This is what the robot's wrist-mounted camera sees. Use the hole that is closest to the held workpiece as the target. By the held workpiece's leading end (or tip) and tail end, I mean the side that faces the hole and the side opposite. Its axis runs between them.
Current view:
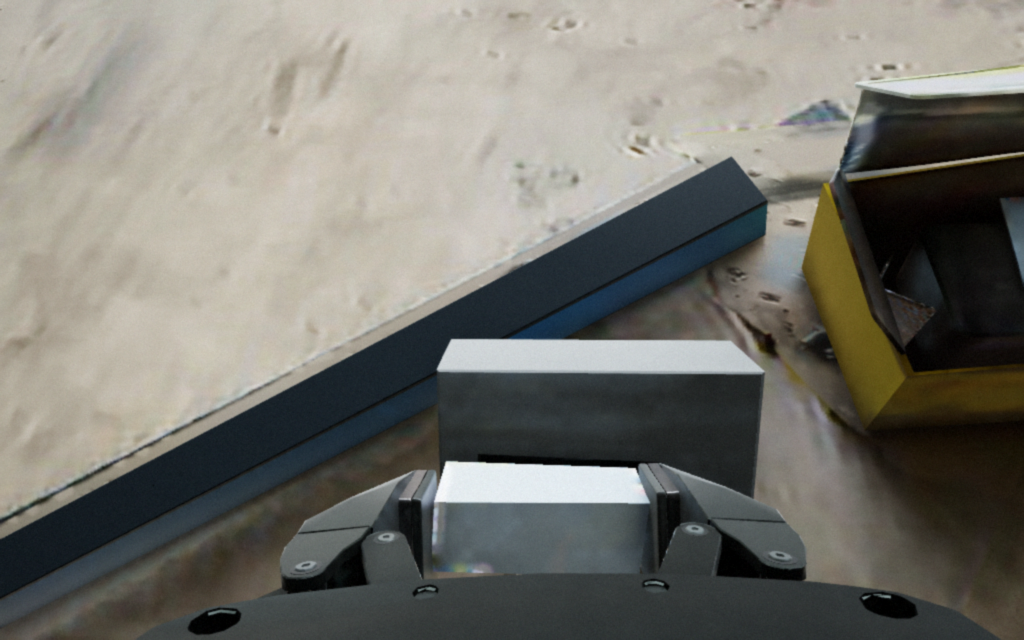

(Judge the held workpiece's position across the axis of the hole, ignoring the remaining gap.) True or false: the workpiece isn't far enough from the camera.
True

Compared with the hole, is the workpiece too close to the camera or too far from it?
Too close

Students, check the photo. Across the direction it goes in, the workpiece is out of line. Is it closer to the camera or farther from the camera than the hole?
Closer

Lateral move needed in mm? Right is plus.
8.5 mm
